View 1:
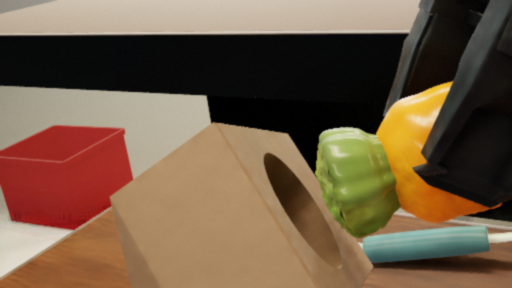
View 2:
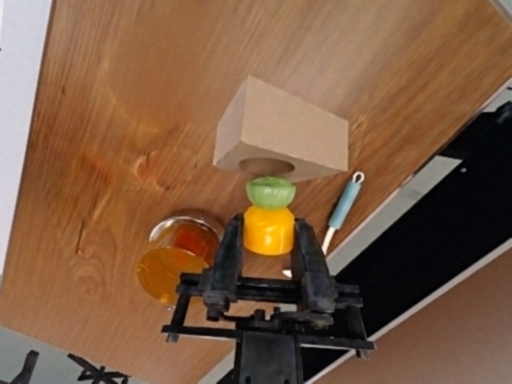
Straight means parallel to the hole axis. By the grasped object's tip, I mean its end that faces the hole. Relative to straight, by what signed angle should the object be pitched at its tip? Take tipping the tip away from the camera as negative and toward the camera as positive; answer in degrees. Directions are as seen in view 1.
-9°

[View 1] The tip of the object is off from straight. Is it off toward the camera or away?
toward

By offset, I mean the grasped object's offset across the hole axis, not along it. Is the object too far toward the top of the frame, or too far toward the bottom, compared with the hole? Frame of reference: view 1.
Too far toward the top

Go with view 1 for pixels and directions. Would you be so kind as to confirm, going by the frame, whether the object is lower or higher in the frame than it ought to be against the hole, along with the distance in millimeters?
Higher, 2 mm

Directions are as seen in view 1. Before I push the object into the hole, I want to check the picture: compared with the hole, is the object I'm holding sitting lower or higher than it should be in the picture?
higher

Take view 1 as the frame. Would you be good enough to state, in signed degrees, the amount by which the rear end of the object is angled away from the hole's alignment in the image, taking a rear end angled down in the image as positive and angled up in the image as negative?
+18°

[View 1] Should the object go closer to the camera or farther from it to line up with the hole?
Closer
